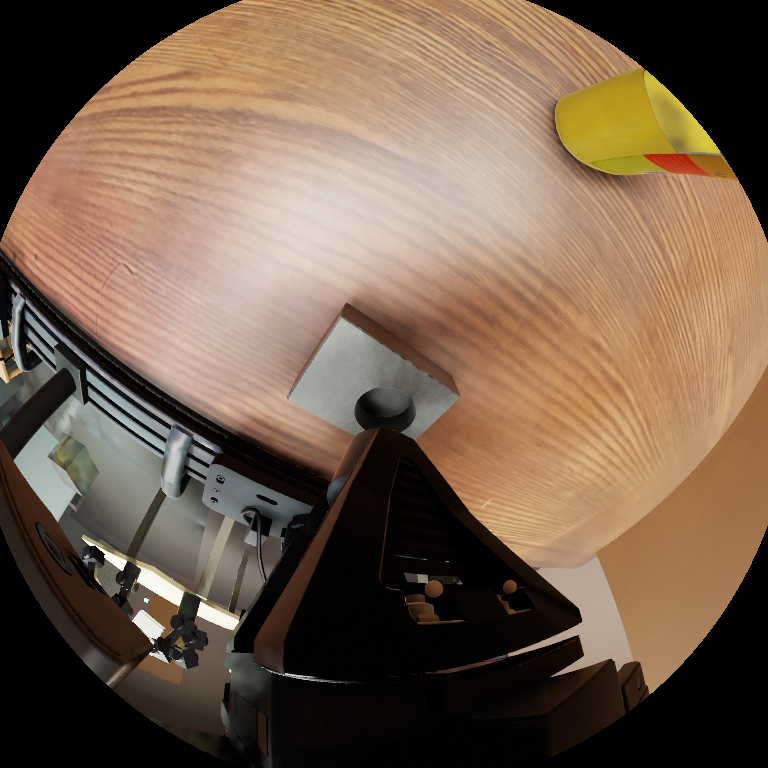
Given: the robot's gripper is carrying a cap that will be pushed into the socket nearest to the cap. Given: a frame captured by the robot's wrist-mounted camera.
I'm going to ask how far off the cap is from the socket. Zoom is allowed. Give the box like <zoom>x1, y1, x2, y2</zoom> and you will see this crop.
<zoom>300, 320, 480, 500</zoom>
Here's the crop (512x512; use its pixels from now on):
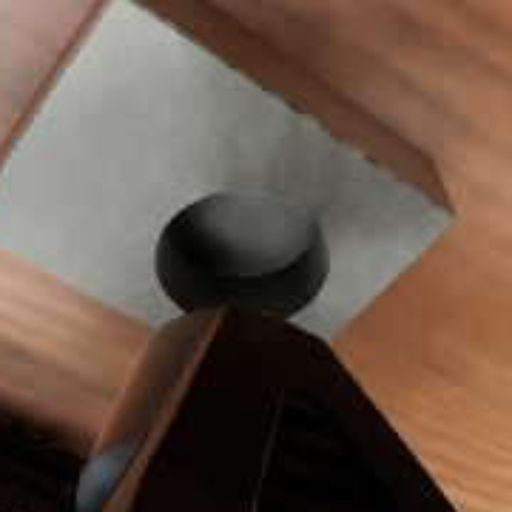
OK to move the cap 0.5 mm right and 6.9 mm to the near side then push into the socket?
No. That move goes the wrong way. Tilt the cap's back end 12 deg right and 8 deg to the far side, pivoting on its leading end. Move the cap 0.5 mm right and 6.9 mm to the far side. Then guide it straight in.
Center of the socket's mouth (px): (242, 264)
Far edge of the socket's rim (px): (243, 328)
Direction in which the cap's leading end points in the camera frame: [0.20, -0.41, 0.89]
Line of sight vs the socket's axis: 38 deg
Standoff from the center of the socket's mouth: 40.8 mm
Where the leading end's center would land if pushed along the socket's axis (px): (239, 234)
